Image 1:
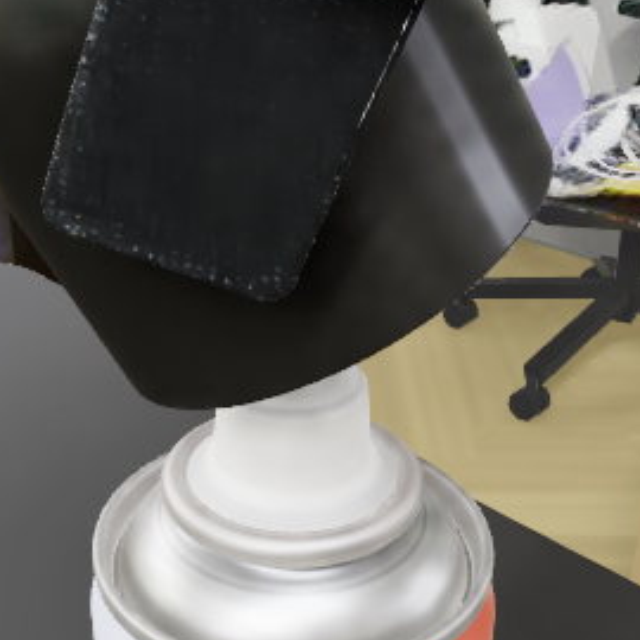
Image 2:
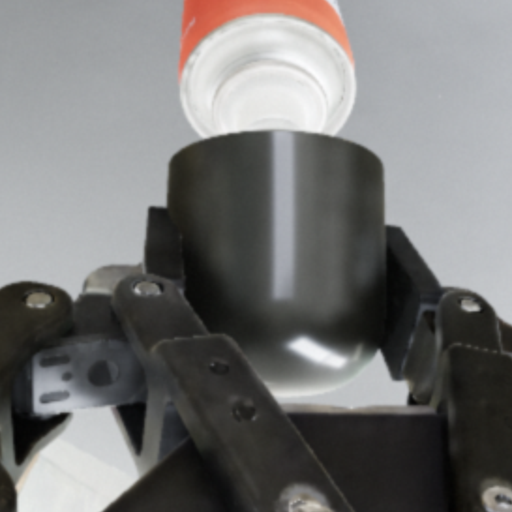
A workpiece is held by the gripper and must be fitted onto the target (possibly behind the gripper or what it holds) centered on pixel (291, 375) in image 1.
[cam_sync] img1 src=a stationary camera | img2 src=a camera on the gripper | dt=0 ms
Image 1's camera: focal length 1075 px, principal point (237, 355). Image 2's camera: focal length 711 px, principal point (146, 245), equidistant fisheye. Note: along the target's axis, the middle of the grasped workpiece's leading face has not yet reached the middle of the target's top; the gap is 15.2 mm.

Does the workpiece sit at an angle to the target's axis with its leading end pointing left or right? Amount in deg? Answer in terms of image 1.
right, 28.6 deg
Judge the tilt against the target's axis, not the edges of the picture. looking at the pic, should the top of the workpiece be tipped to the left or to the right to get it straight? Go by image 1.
right
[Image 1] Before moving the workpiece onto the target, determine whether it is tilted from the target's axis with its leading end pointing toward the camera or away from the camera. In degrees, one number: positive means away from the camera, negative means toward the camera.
3.4
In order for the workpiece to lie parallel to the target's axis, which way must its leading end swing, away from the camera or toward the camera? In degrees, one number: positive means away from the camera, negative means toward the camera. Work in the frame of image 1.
-3.4
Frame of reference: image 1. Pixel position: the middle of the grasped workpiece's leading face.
(326, 252)
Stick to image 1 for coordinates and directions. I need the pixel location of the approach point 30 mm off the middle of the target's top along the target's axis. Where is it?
(293, 123)
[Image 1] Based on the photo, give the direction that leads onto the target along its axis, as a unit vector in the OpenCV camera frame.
[0.02, 0.88, 0.47]
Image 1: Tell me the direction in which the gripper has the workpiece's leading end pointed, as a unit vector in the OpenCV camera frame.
[0.50, 0.76, 0.42]
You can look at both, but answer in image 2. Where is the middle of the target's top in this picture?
(272, 144)
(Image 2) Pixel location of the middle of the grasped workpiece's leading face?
(276, 171)
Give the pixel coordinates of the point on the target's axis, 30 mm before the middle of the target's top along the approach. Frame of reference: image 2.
(279, 227)
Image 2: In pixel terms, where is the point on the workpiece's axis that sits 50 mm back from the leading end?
(271, 381)
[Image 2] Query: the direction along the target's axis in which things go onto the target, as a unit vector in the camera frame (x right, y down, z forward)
[0.08, -0.74, 0.67]
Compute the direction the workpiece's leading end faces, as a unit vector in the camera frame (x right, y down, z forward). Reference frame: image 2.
[0.06, -0.97, 0.23]
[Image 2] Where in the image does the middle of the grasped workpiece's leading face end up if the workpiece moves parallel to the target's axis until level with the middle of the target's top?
(272, 132)
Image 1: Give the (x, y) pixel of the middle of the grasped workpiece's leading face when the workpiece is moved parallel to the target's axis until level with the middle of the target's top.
(324, 372)
